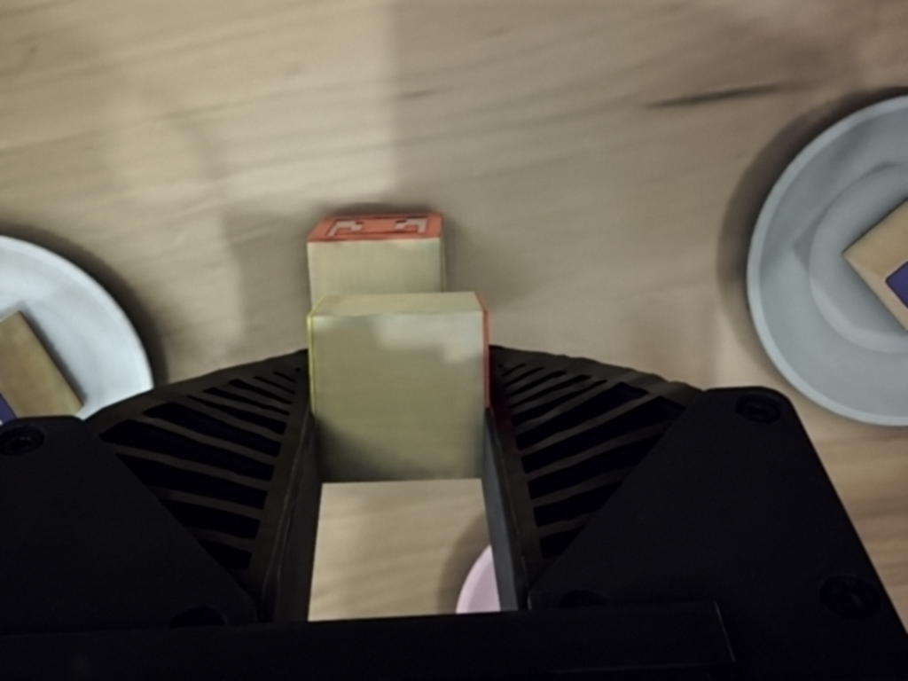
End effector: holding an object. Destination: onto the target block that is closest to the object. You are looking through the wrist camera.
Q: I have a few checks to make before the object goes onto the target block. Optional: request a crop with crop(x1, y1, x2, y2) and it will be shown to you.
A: crop(200, 210, 520, 530)
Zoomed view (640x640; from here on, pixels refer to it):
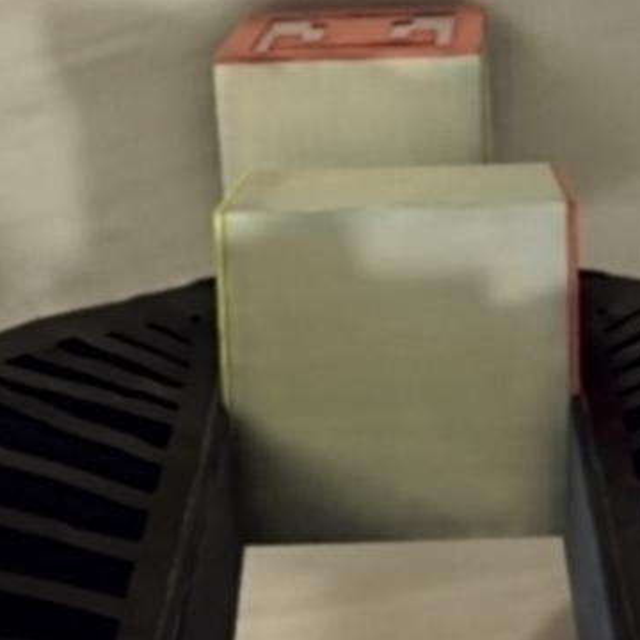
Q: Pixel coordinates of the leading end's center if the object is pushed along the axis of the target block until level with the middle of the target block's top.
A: (422, 234)
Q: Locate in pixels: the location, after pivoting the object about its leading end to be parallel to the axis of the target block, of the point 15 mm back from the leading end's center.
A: (396, 363)
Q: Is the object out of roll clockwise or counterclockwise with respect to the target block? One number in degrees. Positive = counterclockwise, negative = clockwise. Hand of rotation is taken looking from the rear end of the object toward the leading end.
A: -1
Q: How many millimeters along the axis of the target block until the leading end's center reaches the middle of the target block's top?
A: Unclear when looking along the axis: probably 26 to 50 mm. A look from the side would help.
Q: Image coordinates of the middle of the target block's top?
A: (354, 187)
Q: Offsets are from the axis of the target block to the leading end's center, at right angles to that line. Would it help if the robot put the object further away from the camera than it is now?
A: No
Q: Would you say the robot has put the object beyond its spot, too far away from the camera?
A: Yes
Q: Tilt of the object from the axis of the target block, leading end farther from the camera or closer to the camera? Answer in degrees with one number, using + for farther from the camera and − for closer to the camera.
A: +7
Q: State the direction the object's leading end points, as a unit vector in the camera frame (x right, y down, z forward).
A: [-0.03, -0.16, 0.99]
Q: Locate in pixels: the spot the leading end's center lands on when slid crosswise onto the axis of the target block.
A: (329, 261)
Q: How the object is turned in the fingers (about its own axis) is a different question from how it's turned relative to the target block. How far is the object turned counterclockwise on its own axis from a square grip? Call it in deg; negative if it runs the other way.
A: -1
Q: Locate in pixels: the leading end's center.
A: (406, 314)
